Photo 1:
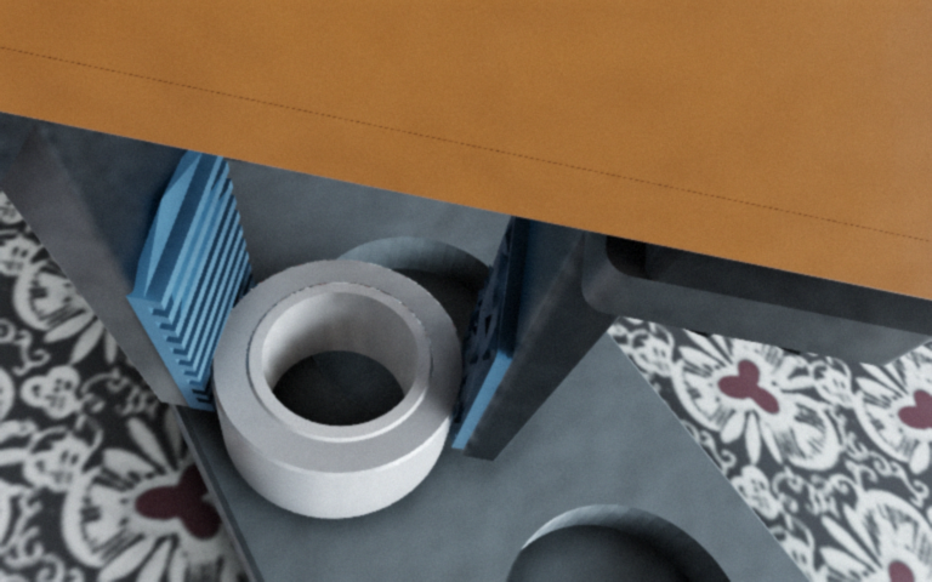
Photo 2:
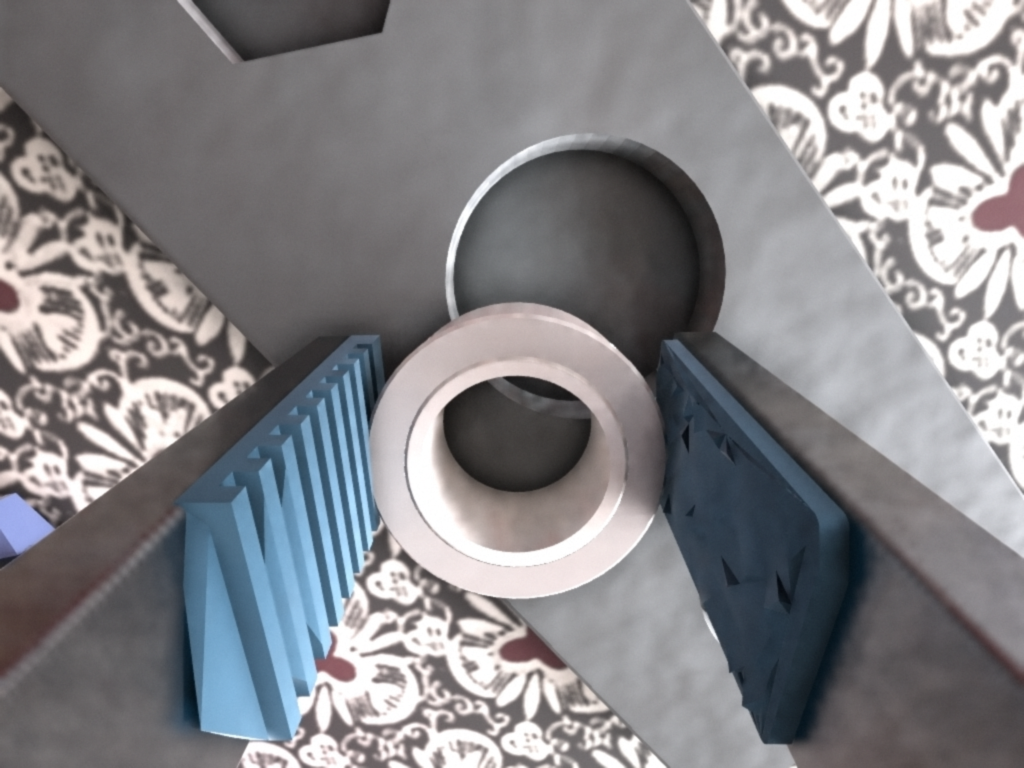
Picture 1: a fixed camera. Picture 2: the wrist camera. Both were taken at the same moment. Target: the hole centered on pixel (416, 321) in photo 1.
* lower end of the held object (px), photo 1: [338, 409]
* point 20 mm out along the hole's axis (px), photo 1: [432, 259]
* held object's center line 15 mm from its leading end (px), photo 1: [341, 367]
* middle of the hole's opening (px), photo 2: [585, 284]
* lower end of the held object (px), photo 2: [517, 423]
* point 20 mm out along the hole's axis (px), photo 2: [609, 292]
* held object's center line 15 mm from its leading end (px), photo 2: [516, 457]
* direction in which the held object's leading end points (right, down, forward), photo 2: [0.02, -0.23, 0.97]
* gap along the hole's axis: 0.5 mm
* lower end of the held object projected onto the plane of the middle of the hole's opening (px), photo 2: [517, 422]
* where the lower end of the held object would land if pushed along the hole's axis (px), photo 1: [338, 410]

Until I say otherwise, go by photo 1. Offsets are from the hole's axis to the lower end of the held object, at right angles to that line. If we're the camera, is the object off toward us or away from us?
toward us

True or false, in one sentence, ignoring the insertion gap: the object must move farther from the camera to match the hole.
True, it must move farther from the camera.

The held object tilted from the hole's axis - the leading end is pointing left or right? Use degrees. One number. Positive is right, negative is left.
+1

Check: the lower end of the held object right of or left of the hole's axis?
left

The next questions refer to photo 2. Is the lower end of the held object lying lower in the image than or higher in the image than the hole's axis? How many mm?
lower, 22.4 mm

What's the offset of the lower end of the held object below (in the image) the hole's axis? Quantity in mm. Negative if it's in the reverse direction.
+22.4
